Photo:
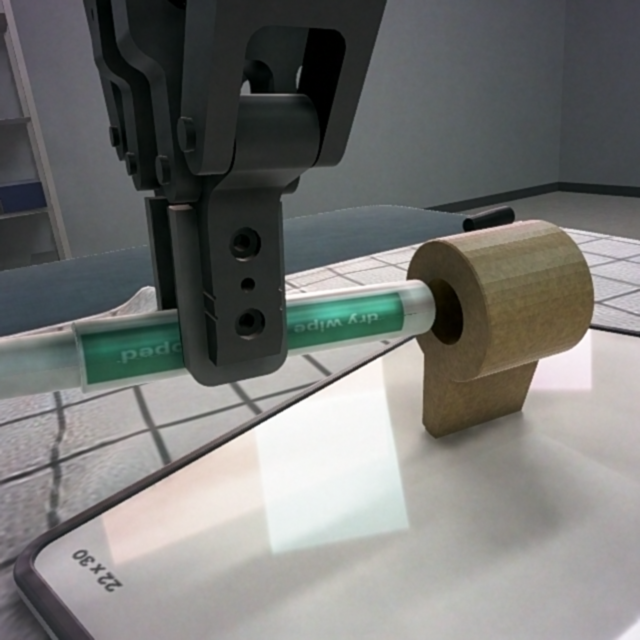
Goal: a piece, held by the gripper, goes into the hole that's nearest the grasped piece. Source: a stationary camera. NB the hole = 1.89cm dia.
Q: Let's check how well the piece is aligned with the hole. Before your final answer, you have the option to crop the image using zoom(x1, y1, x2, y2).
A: zoom(240, 190, 540, 490)
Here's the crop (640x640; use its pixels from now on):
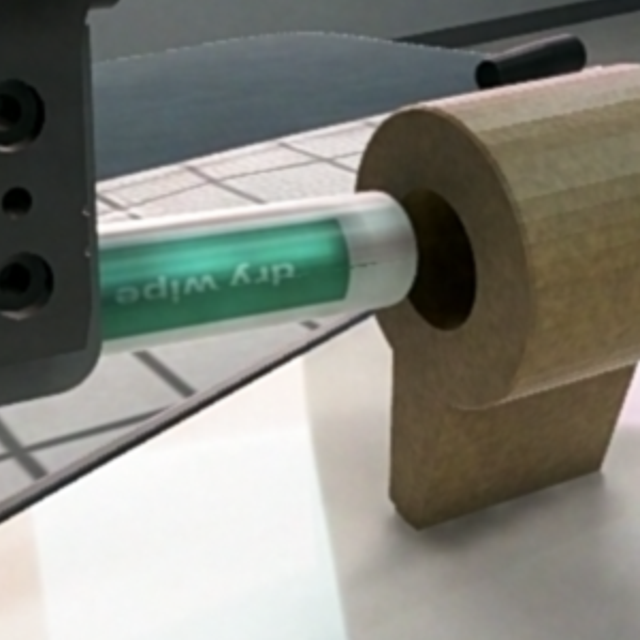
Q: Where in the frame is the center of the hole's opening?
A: (432, 259)
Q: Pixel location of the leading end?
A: (386, 247)
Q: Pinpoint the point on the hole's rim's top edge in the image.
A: (414, 188)
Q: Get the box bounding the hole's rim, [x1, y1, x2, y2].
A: [392, 188, 476, 331]
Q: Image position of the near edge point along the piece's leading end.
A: (421, 239)
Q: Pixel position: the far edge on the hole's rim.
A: (396, 268)
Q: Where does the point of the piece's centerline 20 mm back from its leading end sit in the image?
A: (254, 267)
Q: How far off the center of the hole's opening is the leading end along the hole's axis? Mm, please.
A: 4.7 mm
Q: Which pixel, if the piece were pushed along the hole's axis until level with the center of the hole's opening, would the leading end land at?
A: (416, 240)
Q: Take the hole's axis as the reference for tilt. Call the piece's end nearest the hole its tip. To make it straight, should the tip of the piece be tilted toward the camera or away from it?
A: The tip should be tilted 7° toward the camera.
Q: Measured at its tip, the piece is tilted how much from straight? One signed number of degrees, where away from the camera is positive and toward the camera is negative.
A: +7°
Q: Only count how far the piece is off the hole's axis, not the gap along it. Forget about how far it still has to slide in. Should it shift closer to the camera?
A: Yes
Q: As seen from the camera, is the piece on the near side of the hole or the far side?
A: far
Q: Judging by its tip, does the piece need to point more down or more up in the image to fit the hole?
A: up
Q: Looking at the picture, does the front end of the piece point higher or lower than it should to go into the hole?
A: lower
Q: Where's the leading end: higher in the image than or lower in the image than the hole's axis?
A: higher
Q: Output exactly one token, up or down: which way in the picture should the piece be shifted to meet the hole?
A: down
